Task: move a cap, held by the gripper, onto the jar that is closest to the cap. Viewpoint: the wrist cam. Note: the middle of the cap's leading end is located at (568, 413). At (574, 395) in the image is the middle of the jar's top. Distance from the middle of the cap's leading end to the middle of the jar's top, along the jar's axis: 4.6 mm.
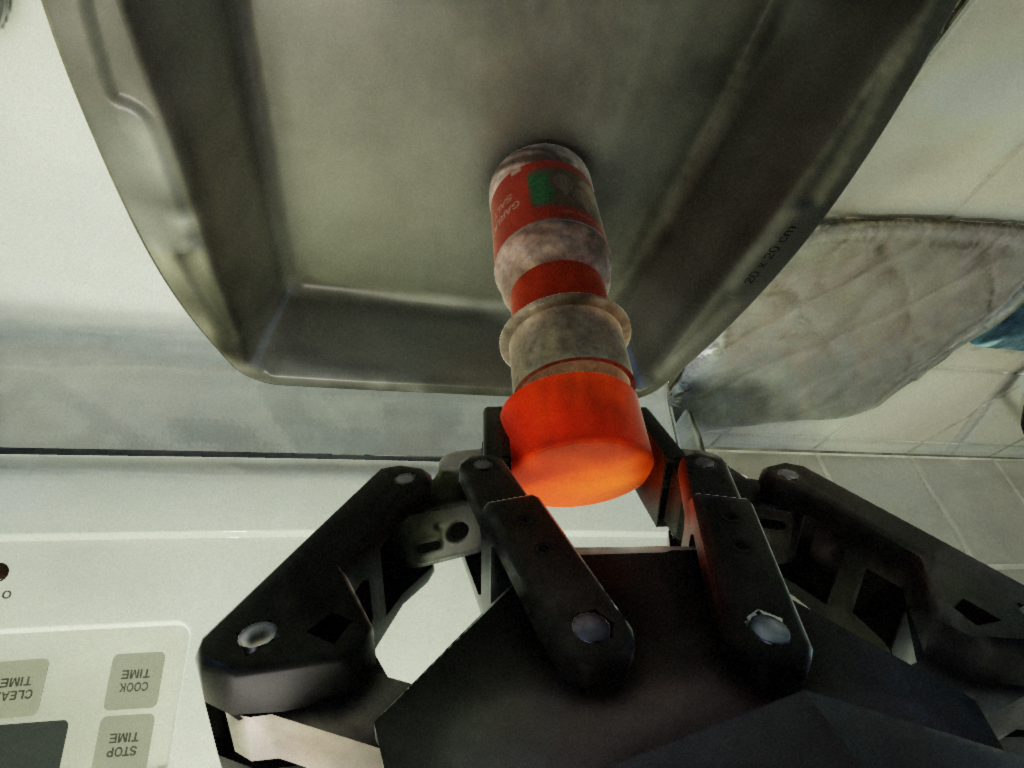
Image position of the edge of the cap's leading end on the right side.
(638, 402)

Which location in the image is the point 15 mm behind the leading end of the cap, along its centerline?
(575, 455)

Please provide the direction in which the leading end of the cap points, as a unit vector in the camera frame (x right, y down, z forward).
[-0.07, -0.80, 0.59]

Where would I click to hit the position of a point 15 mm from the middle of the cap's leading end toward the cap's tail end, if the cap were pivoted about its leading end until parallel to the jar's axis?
(576, 455)

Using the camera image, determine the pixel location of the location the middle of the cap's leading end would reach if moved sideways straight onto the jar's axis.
(576, 407)

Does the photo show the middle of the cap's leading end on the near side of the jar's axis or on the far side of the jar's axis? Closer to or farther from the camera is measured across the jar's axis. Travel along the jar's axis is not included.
Far side

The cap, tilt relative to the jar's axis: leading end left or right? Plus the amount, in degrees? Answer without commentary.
1° right
